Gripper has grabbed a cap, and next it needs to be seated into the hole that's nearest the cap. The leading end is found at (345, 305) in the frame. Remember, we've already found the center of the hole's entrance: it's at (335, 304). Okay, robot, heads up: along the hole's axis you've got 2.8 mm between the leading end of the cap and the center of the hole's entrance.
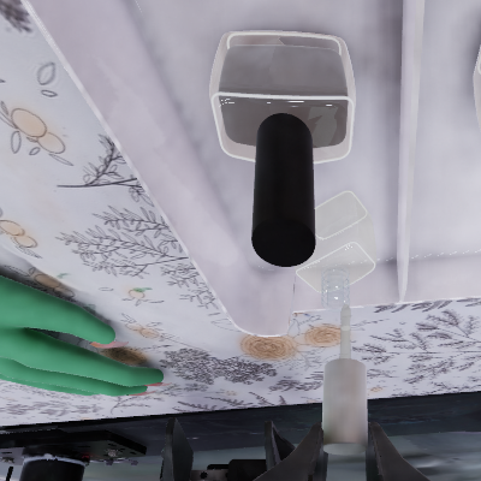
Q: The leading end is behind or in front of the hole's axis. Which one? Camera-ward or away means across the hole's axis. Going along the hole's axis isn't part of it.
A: In front
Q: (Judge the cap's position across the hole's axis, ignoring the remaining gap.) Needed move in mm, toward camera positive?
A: -3.0 mm
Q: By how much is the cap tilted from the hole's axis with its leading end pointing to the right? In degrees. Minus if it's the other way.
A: +2
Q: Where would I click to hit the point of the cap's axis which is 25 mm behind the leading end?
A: (345, 363)
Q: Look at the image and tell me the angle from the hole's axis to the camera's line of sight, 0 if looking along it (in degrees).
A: 54°
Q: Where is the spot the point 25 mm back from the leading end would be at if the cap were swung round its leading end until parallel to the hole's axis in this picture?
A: (347, 363)
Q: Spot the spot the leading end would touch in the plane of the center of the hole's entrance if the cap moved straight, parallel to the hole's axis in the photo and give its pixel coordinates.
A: (345, 299)
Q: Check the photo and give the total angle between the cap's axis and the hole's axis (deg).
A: 2°
